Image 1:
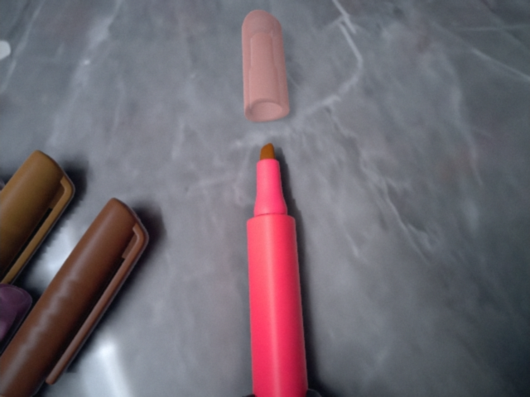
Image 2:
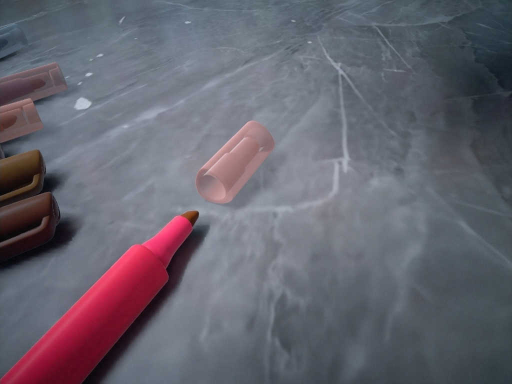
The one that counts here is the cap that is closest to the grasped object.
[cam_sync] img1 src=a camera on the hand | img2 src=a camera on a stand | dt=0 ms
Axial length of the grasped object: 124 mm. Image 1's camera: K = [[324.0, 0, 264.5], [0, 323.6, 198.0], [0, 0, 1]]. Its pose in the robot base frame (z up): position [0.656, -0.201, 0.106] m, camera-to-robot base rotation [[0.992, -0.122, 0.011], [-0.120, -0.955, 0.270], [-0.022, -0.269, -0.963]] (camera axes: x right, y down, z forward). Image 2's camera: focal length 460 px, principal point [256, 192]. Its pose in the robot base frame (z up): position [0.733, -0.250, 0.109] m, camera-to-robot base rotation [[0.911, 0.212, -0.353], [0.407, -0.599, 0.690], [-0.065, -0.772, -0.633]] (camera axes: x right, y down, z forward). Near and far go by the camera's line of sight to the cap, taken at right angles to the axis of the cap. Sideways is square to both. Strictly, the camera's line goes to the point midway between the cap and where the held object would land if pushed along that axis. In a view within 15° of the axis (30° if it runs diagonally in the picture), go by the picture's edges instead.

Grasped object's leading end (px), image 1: [268, 142]
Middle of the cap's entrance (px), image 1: [265, 111]
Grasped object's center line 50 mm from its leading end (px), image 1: [276, 296]
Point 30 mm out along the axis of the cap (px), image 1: [271, 195]
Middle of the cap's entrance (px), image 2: [212, 187]
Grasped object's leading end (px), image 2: [196, 211]
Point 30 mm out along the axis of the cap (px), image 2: [161, 243]
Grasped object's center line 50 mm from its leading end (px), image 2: [94, 323]
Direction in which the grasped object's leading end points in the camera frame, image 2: [0.47, -0.58, 0.66]
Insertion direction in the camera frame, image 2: [0.47, -0.59, 0.66]
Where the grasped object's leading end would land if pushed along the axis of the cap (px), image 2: [213, 192]
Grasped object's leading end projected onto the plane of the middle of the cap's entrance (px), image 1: [266, 114]

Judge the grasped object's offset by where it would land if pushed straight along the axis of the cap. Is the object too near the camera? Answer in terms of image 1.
No

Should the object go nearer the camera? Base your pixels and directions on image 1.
Yes
